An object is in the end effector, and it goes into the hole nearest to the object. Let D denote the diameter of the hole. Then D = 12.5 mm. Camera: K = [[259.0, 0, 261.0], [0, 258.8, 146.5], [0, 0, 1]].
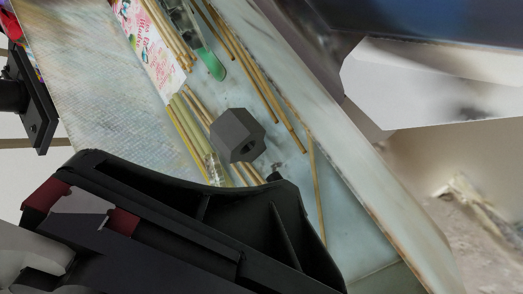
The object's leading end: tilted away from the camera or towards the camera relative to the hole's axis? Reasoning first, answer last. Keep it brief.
If it were straight, the object would be seen about 77° from end-on
It's seen about 71° from end-on
Its back end leans 77 - 71 = 6° towards the camera, so its leading end points away from the camera
=> away

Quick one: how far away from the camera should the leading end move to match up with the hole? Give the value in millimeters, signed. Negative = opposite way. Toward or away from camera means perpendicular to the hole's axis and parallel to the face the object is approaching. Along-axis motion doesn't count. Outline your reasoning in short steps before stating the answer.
Leading end at x=272, y=176, hole at x=247, y=147
Gap along the axis ≈ 24.7 mm
Pushed straight in, it lands at x=249, y=149
Its miss has a component of 2.5 px away from the camera
Scale that way ≈ 0.53 px/mm
Offset = 2.5 / 0.53 = 4.7 mm
=> -4.7

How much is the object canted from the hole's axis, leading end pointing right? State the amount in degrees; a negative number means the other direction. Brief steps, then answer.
Leading end at x=272, y=176
10 mm back along its center line: x=280, y=188
If it were straight, that would be at x=282, y=187
The difference has a component of 1.1 px left
At about 1.56 px/mm, that's 1.1 / 1.56 = 0.7 mm
Its back end leans asin(0.7 / 10) = 4° that way, so its leading end points right
=> 4

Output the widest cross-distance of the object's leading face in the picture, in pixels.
16

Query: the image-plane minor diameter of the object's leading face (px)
5

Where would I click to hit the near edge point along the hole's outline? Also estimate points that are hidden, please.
x=245, y=145

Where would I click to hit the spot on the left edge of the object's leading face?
x=265, y=181

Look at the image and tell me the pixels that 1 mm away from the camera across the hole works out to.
0.5

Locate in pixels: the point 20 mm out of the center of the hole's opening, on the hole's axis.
x=266, y=169

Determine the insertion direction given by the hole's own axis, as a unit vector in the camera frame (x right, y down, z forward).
[-0.62, -0.71, 0.34]

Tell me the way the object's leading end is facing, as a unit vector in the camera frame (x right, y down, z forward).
[-0.54, -0.72, 0.44]

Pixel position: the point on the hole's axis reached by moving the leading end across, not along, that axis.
x=271, y=174
